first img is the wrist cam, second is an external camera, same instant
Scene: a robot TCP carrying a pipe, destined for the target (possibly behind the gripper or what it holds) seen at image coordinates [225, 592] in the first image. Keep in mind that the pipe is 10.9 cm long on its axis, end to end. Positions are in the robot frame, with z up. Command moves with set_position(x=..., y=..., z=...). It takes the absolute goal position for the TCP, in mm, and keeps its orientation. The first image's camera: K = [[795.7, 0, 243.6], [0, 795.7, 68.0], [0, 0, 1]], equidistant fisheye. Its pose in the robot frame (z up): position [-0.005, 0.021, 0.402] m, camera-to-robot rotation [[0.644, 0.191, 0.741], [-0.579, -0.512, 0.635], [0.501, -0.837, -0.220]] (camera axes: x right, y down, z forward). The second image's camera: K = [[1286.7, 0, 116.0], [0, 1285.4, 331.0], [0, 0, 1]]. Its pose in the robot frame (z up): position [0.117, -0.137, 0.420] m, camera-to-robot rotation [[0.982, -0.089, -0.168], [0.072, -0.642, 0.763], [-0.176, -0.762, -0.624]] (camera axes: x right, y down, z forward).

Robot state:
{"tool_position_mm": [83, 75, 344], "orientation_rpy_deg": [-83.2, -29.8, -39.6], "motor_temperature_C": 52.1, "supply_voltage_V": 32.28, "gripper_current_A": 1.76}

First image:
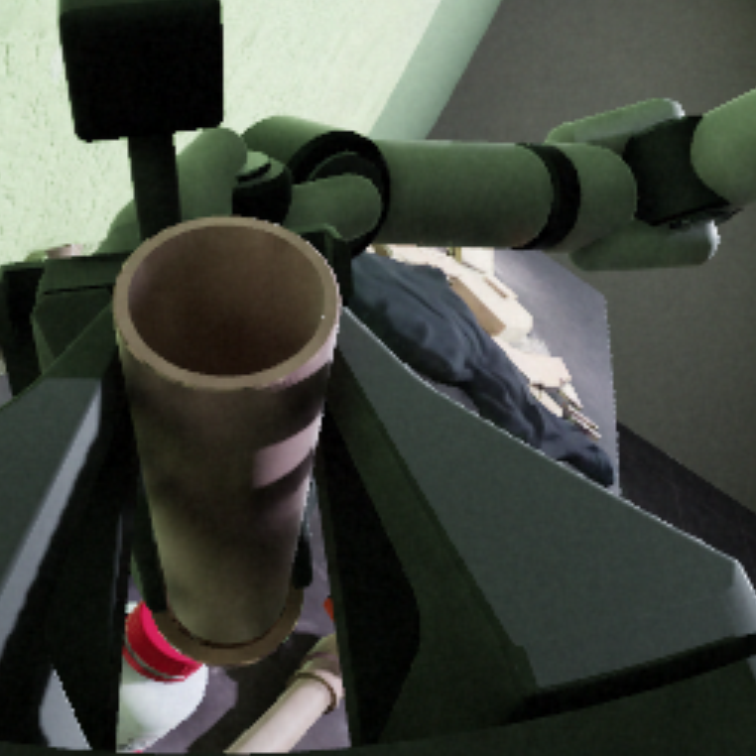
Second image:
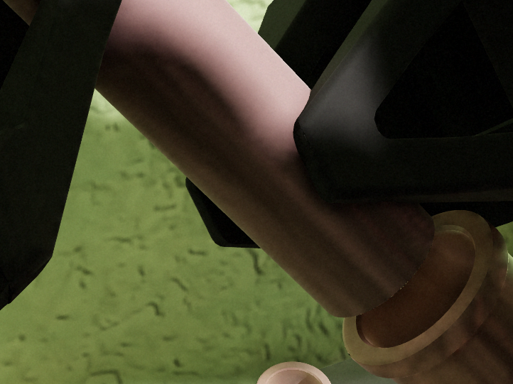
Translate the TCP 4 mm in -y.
set_position(x=83, y=71, z=344)
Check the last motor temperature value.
52.1 C
